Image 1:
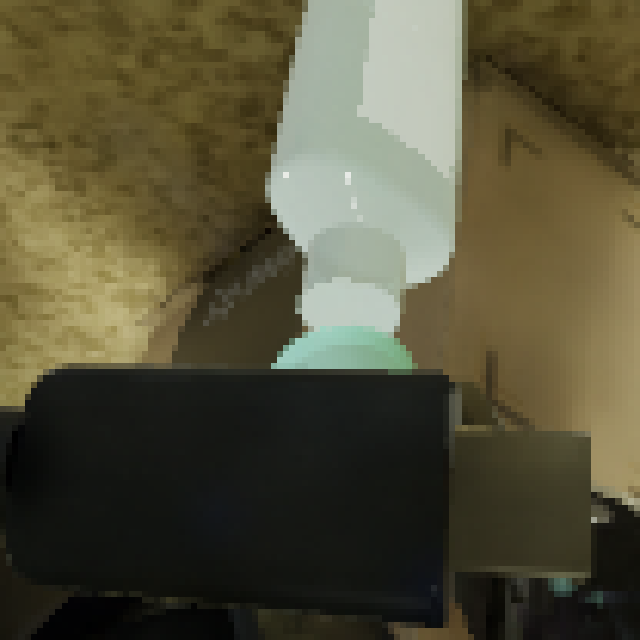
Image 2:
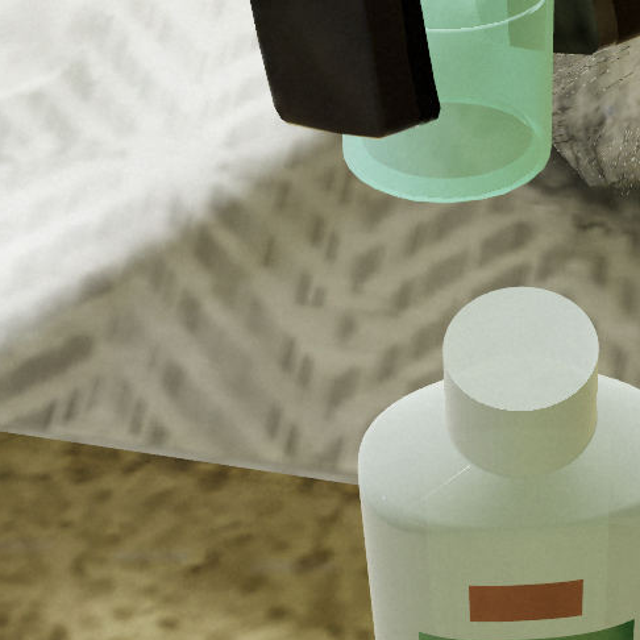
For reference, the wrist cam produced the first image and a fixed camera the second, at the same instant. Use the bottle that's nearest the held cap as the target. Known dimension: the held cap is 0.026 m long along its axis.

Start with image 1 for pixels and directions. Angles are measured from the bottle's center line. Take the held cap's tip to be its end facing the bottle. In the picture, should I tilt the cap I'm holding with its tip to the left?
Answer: No

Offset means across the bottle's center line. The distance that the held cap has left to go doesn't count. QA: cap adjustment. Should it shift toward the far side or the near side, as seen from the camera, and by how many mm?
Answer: Far side, 12.0 mm

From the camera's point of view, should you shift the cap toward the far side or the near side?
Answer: The far side

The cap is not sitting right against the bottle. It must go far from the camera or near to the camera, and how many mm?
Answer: Far from the camera, by 12.0 mm.

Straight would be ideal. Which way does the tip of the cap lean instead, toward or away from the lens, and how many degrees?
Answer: Away from the lens, 14°

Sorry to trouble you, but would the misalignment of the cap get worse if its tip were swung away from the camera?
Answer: Yes
